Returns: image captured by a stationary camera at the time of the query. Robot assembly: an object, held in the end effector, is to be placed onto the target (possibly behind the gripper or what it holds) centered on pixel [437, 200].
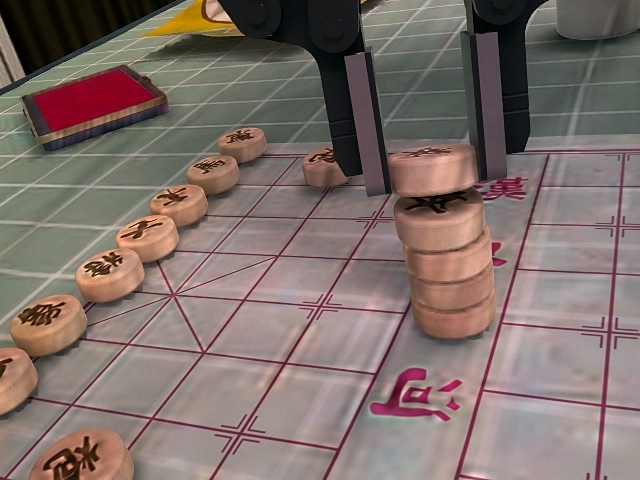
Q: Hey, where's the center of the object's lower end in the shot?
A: (434, 187)
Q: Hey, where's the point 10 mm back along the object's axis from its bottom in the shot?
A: (430, 151)
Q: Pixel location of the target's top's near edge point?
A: (440, 222)
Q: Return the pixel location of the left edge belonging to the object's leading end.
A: (389, 192)
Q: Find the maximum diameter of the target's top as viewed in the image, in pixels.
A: 90 px
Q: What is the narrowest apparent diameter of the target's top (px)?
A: 42 px
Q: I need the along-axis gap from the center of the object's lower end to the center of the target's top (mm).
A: 4 mm
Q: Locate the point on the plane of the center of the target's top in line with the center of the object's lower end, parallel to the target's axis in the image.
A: (436, 200)
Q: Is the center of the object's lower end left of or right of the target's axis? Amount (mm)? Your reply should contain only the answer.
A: 0 mm
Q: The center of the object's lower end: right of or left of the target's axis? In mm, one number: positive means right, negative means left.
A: 0
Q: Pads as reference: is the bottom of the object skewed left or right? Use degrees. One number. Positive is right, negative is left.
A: -0.3
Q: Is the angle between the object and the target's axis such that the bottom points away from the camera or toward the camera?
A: toward
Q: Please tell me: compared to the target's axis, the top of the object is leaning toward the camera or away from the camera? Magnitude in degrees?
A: away, 15.5°
